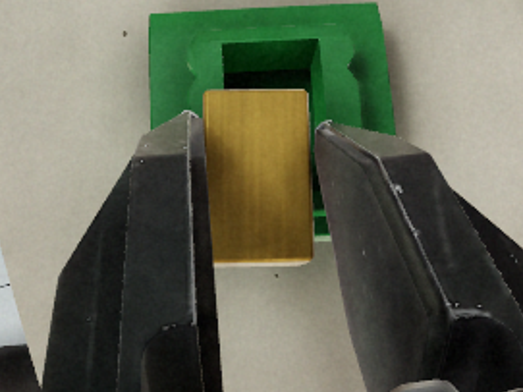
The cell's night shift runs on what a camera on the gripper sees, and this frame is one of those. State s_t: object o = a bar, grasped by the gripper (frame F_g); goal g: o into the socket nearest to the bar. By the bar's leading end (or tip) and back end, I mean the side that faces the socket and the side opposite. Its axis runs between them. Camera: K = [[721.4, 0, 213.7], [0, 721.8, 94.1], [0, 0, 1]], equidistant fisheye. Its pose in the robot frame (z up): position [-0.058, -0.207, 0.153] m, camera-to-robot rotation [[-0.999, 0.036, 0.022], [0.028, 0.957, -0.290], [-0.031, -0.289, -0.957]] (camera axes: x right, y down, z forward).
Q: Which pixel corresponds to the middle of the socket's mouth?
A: [276, 115]
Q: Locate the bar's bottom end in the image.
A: [253, 188]
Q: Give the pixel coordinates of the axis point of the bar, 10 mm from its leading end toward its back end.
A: [256, 178]
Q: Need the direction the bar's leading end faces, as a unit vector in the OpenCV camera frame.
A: [0.00, 0.27, 0.96]
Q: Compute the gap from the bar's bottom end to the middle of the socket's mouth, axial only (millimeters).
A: 1.9
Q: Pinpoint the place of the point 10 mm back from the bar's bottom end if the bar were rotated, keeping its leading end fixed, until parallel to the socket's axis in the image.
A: [254, 177]
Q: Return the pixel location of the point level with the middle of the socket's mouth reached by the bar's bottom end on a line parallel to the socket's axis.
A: [252, 189]
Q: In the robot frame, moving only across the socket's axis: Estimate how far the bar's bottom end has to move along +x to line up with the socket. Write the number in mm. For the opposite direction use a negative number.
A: -4.5
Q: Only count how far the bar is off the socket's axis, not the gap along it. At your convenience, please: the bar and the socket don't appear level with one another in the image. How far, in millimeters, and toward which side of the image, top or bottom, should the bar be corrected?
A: Toward the top, 12.9 mm
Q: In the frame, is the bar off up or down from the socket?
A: down
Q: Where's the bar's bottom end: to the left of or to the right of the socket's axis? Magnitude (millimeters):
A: 4.2 mm left
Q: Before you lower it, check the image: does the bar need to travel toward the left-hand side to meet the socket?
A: No
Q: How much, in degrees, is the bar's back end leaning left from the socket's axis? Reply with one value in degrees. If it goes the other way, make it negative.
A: -2
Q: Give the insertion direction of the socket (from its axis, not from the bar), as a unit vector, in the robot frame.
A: [0.00, 0.00, -1.00]
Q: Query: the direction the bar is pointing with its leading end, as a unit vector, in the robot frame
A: [0.03, -0.02, -1.00]
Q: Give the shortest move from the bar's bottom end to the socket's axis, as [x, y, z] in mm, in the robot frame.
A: [-4.5, -12.8, 0.0]
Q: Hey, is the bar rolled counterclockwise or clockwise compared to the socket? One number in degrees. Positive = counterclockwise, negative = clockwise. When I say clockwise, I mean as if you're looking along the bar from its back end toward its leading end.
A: -2
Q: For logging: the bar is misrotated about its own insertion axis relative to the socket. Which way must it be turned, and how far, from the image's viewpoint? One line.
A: counterclockwise 2 degrees
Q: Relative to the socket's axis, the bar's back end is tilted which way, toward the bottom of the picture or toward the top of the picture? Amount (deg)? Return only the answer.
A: 1° down
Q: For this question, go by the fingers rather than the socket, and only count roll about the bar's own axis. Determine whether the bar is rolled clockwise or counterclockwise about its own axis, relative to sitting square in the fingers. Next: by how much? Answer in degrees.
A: 3° clockwise
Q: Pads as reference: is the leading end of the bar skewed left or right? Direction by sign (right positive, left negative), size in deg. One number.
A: 0
